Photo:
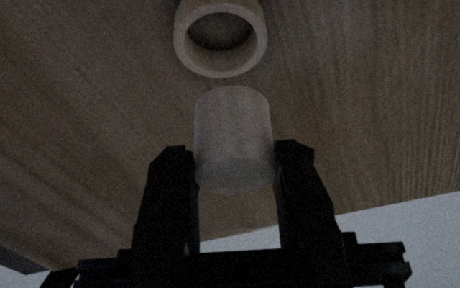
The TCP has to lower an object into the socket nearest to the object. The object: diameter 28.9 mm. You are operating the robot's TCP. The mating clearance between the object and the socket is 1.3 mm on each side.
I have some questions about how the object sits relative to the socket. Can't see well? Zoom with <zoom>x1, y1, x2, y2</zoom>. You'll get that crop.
<zoom>100, 0, 370, 270</zoom>
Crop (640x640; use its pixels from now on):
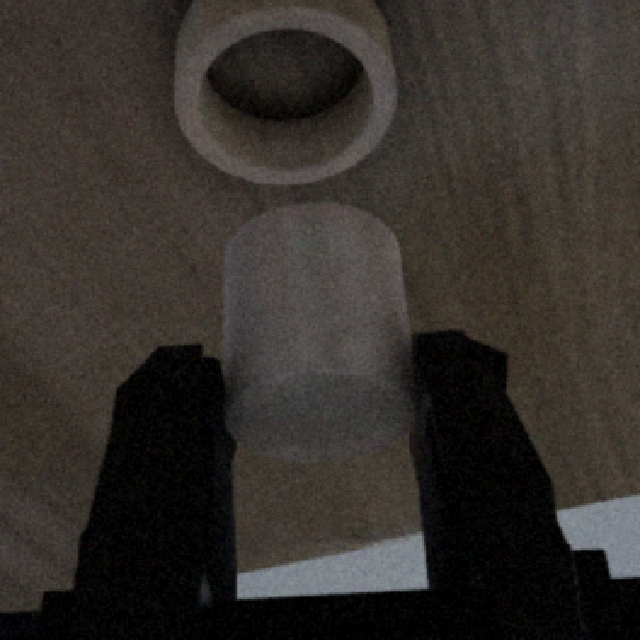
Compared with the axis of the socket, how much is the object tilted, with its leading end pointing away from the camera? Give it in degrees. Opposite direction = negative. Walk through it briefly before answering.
If it were straight, the object would be seen about 48° from end-on
It's seen about 53° from end-on
Its back end leans 53 - 48 = 5° further from the camera, so its leading end points nearer to the camera
Answer: -5
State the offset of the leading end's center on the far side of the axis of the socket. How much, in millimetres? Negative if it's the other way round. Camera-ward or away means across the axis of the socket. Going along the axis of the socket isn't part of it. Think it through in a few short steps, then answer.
Leading end at (312, 259), socket at (286, 105)
Gap along the axis ≈ 35.2 mm
Pushed straight in, it lands at (302, 118)
Its miss has a component of 13.7 px further from the camera
Scale that way ≈ 4.28 px/mm
Offset = 13.7 / 4.28 = 3.2 mm
Answer: 3.2
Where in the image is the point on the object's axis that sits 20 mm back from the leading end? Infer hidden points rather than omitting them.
(317, 363)
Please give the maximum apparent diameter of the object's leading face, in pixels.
175
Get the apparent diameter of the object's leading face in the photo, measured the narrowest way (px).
107
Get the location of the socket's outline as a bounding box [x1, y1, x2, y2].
[198, 30, 372, 169]
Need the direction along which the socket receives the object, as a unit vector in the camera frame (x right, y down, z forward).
[-0.05, -0.80, 0.60]
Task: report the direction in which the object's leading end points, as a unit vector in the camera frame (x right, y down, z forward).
[-0.04, -0.84, 0.54]
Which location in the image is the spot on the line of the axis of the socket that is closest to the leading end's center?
(293, 246)
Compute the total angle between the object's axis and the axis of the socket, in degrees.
5
